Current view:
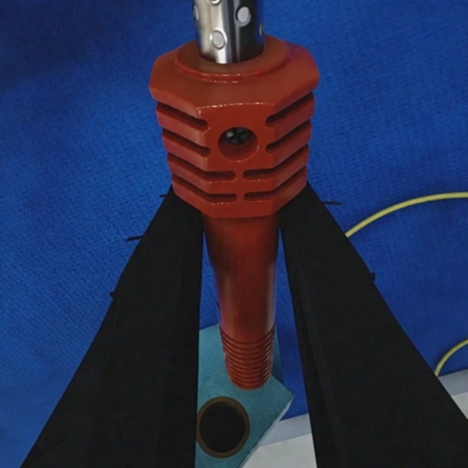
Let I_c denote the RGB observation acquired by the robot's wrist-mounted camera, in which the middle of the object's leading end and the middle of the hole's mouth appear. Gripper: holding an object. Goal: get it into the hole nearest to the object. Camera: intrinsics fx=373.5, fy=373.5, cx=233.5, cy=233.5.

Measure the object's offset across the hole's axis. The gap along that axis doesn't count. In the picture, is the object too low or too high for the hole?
It's too high in the picture.

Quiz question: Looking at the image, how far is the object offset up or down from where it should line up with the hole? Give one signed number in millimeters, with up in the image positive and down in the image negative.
+17.2 mm

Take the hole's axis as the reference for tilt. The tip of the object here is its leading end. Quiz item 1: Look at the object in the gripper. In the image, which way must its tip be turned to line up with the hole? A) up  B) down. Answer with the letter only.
A

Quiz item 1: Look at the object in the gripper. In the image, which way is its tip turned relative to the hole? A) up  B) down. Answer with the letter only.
B

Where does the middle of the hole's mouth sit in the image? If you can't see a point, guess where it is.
(222, 426)

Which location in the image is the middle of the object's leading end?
(249, 367)

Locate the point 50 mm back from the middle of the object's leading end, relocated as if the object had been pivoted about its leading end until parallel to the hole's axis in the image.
(245, 321)

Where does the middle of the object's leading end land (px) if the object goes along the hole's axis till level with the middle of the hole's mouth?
(250, 379)

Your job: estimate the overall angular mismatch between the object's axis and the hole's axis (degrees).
11°
